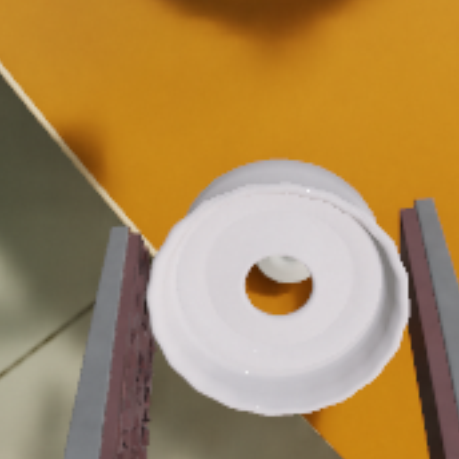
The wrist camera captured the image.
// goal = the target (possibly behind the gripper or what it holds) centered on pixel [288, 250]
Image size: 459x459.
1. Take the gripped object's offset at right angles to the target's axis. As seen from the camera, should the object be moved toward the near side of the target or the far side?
far
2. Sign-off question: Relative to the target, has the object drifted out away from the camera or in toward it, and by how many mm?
In toward the camera, 7.1 mm
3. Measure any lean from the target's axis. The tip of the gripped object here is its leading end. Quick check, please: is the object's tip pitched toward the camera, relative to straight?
Yes
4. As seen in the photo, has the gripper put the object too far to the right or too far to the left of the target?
It has put it too far to the left.
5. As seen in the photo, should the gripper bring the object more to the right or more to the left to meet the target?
It should bring it more to the right.
